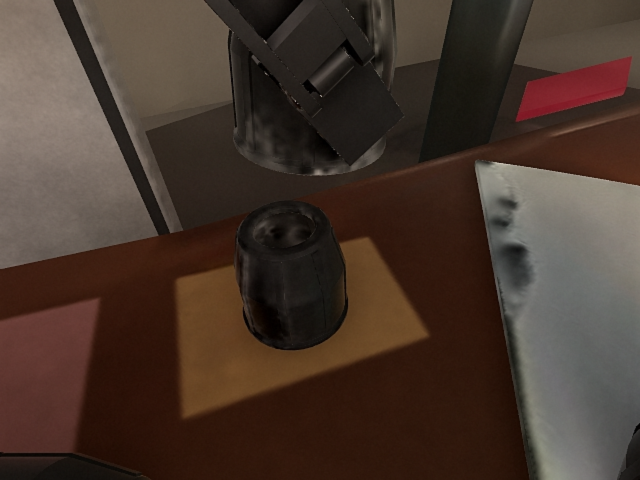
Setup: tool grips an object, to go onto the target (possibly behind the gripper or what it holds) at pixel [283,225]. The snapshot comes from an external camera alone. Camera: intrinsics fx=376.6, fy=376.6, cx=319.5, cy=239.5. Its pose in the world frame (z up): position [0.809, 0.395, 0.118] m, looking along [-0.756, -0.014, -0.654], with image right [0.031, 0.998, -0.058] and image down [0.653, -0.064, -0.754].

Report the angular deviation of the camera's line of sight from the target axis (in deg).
52
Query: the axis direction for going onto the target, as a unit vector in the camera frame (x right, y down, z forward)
[0.06, 0.75, 0.65]
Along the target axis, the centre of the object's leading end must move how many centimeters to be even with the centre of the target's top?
3.27 cm
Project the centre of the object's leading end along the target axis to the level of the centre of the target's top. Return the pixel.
x=316, y=221
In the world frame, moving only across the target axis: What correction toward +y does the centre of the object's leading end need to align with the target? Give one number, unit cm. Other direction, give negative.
-1.22
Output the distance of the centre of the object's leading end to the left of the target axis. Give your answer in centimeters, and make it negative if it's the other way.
-1.23
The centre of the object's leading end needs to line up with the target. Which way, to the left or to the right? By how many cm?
1.23 cm left
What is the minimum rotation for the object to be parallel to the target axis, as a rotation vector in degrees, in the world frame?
[6, 1, 0]
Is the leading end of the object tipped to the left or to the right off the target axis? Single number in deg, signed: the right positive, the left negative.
-6
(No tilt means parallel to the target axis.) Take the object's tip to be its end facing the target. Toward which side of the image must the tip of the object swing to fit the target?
Right
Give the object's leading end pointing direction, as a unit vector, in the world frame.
[0.02, -0.11, -0.99]
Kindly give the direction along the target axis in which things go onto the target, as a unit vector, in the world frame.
[0.00, 0.00, -1.00]
